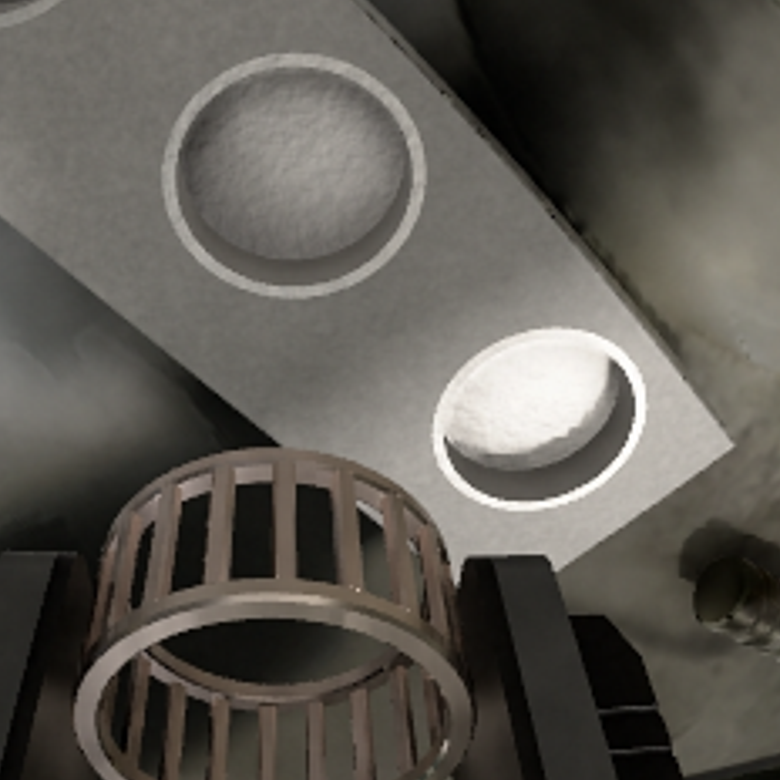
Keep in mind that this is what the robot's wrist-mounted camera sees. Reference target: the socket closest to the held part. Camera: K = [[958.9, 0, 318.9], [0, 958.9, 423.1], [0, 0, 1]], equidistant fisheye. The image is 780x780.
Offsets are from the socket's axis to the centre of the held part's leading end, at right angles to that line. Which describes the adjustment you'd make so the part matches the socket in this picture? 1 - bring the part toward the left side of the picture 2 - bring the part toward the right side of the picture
2

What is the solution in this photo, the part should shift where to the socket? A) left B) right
B

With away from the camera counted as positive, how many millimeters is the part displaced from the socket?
10.4 mm

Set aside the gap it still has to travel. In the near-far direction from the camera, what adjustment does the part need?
Move it nearer the camera.
